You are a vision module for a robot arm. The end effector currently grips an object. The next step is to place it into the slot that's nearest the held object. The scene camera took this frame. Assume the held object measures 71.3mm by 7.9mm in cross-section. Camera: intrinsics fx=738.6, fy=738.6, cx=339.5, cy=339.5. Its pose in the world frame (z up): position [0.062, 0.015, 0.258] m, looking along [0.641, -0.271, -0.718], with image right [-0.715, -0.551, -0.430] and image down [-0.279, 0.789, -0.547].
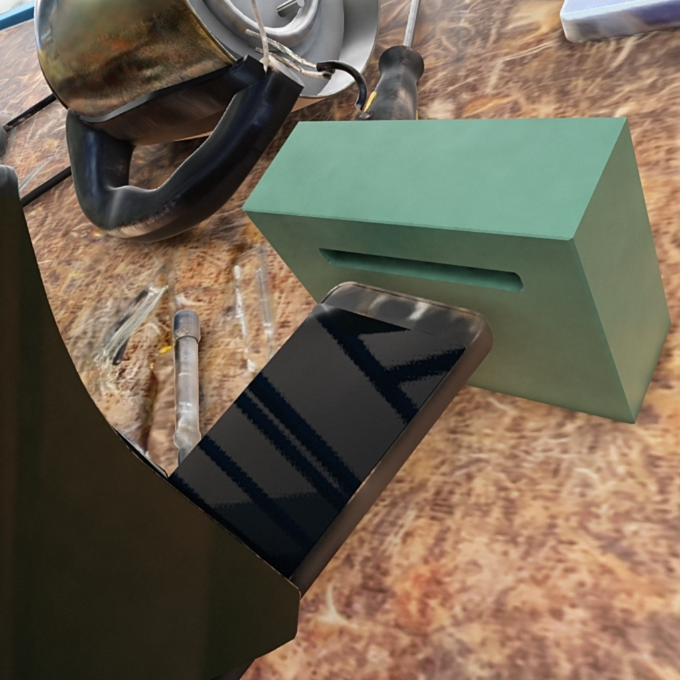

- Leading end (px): (414, 301)
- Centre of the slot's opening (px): (413, 268)
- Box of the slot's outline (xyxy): [318, 248, 523, 290]
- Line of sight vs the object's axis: 69 deg
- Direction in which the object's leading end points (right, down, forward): [0.62, -0.74, 0.26]
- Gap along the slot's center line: 8.6 mm
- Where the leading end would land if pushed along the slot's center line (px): (426, 279)
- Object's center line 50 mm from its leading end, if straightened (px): (339, 443)
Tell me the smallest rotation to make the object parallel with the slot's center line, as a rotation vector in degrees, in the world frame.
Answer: [-3, 0, 11]
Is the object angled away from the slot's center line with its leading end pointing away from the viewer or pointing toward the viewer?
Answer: Toward
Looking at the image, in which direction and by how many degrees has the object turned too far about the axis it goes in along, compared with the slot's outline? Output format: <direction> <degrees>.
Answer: counterclockwise 11
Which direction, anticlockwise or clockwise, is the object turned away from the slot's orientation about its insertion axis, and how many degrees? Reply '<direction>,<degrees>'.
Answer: anticlockwise,11
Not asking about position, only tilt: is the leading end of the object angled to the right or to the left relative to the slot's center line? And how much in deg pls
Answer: Right, 11 deg
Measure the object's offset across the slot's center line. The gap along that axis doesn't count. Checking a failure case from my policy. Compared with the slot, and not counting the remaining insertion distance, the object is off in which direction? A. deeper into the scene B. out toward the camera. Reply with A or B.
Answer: A
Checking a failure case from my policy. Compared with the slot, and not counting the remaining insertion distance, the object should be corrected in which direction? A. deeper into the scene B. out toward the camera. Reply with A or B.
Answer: B
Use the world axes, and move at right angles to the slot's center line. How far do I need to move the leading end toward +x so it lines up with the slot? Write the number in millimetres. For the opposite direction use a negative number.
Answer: 2.7
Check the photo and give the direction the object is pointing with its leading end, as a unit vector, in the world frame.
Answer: [-0.07, -1.00, -0.05]
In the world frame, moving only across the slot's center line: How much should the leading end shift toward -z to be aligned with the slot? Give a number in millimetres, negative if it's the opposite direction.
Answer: -4.9
